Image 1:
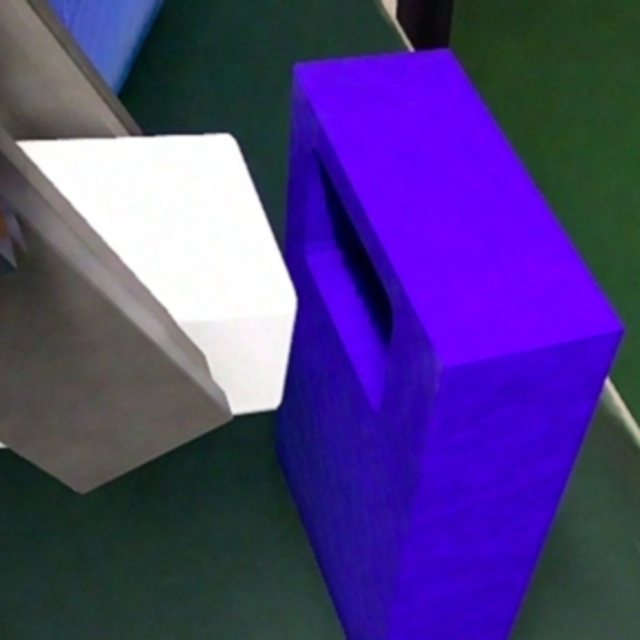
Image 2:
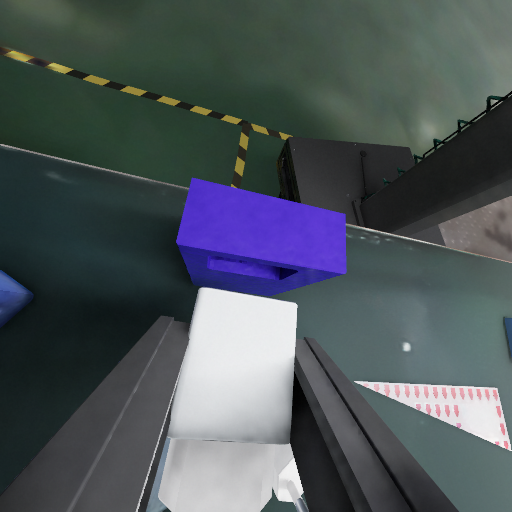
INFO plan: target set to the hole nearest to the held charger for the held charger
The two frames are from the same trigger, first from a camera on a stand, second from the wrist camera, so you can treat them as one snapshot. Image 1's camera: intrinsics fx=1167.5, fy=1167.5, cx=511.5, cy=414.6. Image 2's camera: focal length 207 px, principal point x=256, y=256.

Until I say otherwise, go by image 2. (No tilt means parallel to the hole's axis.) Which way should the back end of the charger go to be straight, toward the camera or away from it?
Away from the camera, by 5°.
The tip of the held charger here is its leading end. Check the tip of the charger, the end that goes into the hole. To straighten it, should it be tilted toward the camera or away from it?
Toward the camera
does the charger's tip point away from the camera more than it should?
yes
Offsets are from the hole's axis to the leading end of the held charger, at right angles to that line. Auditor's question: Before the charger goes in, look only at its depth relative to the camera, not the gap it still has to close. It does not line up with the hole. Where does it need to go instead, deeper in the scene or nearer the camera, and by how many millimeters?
Deeper in the scene, 4 mm
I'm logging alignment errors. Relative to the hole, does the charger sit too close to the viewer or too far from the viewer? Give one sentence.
It sits too close to the viewer.
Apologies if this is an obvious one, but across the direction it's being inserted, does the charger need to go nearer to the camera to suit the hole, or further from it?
further
